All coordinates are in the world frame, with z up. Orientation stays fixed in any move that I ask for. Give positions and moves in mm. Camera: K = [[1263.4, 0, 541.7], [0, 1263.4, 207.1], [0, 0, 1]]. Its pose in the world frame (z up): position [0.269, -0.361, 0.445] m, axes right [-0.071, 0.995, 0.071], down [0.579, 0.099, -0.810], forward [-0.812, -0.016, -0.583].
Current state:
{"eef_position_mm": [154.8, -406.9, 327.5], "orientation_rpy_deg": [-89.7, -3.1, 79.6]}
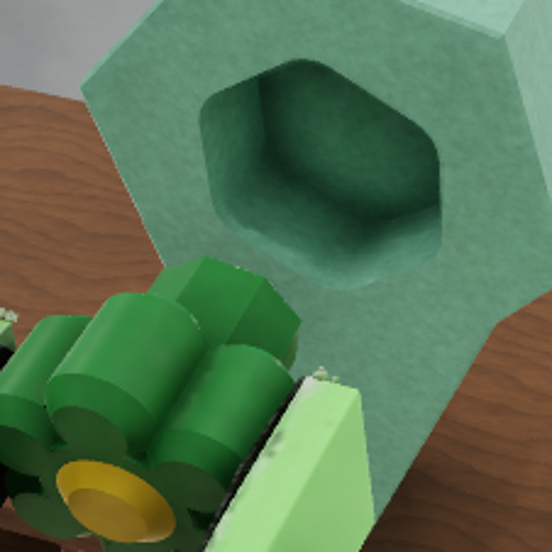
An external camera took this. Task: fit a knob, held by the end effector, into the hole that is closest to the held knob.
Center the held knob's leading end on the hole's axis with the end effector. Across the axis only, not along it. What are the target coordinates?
[154.9, -406.5, 329.4]
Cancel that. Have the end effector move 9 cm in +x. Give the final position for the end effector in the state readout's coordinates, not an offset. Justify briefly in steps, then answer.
Now at [154.8, -406.9, 327.5]
Move by [90.0, 0.0, 0.0]
x: 154.8 + 90.0 = 244.8
y: -406.9 + 0.0 = -406.9
z: 327.5 + 0.0 = 327.5
Answer: [244.8, -406.9, 327.5]
